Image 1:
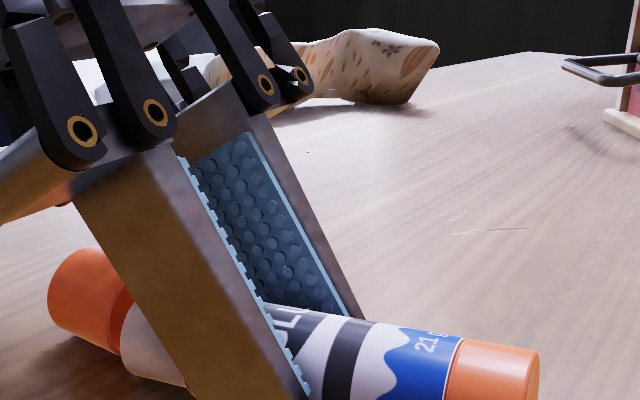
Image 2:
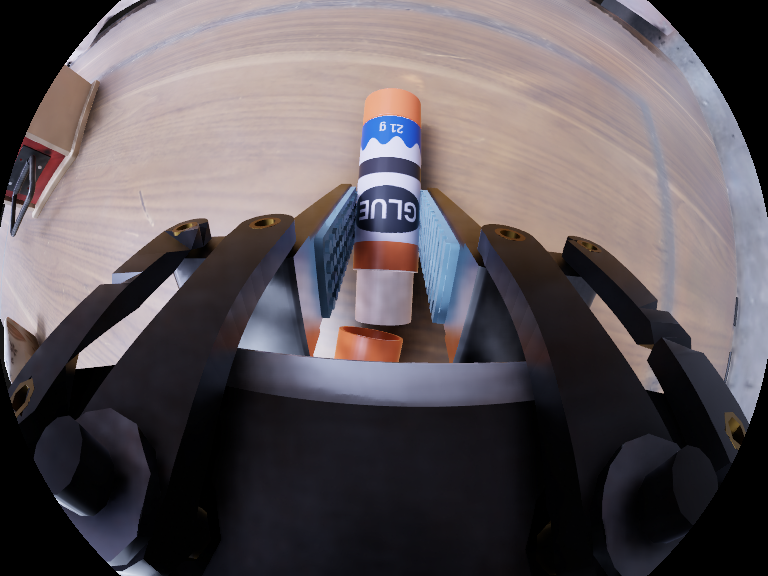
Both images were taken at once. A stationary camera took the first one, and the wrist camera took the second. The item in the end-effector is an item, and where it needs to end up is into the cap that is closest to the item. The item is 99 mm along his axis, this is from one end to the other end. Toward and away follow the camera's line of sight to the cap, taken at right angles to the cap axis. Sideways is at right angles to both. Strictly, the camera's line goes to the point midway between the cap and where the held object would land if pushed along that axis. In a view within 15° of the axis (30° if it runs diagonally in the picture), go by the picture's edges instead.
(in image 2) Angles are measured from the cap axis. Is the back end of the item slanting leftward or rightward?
It slants leftward.
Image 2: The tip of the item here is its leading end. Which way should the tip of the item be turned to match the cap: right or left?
Left
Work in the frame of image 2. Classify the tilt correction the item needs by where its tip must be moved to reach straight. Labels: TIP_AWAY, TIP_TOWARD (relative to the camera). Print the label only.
TIP_TOWARD
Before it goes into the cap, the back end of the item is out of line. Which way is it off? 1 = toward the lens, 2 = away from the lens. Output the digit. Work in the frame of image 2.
1
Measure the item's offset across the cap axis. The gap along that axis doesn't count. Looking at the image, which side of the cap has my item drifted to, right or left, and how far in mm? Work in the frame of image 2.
Right, 3.7 mm
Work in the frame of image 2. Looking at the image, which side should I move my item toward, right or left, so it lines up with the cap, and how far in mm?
Left, 3.7 mm
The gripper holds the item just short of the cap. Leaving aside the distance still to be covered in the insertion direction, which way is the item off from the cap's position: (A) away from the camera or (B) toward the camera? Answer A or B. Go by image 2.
A
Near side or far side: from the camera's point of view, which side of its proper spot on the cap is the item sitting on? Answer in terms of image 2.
Far side
